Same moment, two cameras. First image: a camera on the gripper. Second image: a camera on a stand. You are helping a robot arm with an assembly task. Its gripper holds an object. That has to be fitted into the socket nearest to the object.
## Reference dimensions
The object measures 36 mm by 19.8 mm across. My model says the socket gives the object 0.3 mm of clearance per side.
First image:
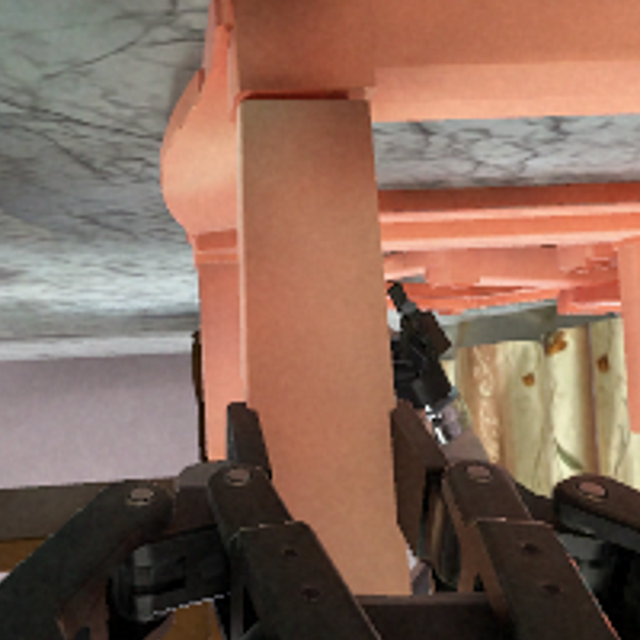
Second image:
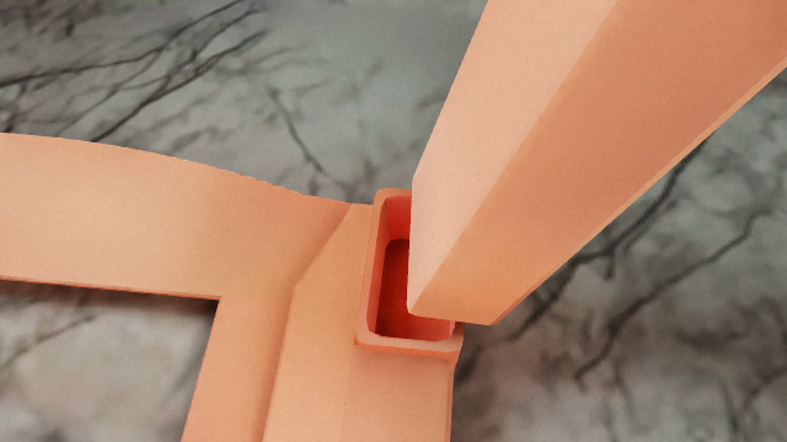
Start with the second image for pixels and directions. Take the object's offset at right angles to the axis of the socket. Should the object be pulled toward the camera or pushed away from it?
pulled
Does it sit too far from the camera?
Yes.
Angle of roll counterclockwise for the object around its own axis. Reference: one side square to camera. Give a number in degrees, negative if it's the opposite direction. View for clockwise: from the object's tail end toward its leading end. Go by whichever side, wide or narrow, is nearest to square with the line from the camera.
28.9
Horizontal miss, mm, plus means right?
8.1 mm
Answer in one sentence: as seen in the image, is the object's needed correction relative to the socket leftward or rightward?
Its needed correction is leftward.
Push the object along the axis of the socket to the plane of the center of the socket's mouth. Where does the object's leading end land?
(450, 258)
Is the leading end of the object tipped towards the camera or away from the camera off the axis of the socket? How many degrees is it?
3.3° towards
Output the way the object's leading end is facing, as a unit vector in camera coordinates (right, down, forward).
[-0.20, 0.49, 0.85]
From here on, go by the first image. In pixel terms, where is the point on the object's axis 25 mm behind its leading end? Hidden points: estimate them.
(304, 202)
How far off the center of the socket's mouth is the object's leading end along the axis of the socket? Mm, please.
7.9 mm
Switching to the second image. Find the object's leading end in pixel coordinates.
(452, 244)
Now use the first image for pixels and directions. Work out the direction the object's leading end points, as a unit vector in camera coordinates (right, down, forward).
[-0.01, -0.97, 0.26]
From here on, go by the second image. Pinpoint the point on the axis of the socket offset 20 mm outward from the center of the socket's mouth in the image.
(416, 224)
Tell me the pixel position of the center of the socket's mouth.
(415, 263)
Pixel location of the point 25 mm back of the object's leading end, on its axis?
(493, 182)
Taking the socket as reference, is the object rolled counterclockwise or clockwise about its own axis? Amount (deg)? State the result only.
2.6° counterclockwise
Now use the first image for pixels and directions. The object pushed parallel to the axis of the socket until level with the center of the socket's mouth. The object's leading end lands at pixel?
(298, 94)
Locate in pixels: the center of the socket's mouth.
(300, 106)
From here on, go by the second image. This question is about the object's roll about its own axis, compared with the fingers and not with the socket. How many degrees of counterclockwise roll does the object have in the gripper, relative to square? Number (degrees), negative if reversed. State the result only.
0.7
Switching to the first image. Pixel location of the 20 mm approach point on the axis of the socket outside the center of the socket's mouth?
(303, 173)
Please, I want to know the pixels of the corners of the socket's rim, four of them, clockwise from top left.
(242, 93), (371, 89), (351, 117), (235, 121)
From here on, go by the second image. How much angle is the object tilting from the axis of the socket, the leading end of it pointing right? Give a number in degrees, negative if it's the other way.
-13.3
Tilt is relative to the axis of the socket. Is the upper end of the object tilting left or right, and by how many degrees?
Right, 13.3 degrees
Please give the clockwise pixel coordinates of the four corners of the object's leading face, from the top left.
(413, 171), (492, 184), (498, 326), (406, 314)
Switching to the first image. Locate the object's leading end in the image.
(300, 122)
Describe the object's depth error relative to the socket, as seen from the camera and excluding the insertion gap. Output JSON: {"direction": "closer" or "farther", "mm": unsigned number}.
{"direction": "closer", "mm": 8.4}
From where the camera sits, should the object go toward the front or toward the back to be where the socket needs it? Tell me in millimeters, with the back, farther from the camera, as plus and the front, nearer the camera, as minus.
+8.4 mm
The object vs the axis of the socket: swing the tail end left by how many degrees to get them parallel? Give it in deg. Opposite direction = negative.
-0.2
